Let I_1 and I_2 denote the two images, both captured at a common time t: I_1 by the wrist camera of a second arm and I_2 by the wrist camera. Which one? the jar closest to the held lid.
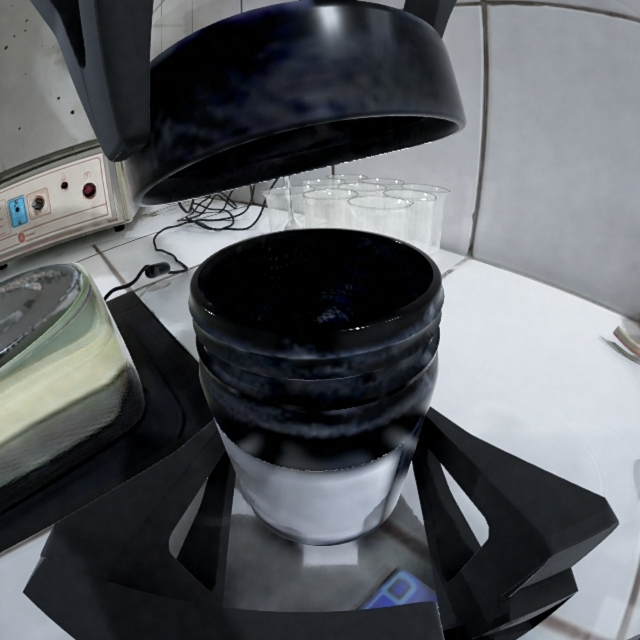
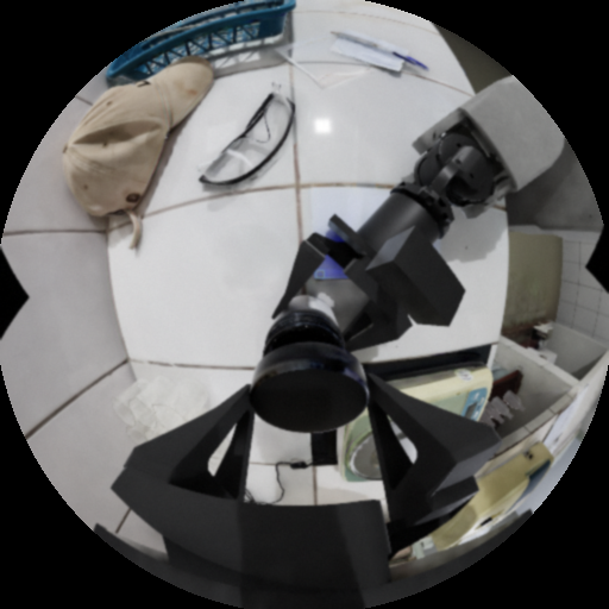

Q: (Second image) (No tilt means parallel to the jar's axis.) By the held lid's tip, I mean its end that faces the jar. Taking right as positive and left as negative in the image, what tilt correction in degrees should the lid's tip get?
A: 2°
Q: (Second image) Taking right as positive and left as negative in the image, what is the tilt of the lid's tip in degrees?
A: -2°
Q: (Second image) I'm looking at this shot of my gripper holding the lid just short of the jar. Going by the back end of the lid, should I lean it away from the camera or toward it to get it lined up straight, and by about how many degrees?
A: Toward the camera, 15°
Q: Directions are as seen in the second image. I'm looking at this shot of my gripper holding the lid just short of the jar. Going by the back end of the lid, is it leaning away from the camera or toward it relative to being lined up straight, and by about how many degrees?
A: Away from the camera, 15°
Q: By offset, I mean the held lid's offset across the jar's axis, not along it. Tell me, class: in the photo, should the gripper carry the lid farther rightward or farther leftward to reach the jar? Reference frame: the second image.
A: It should carry it farther leftward.
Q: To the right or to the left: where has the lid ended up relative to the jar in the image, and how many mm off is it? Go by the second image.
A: To the right, 4 mm
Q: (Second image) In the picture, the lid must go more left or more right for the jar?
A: More left
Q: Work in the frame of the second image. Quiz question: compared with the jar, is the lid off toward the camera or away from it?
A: Toward it
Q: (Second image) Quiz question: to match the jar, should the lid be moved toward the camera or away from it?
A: Away from it
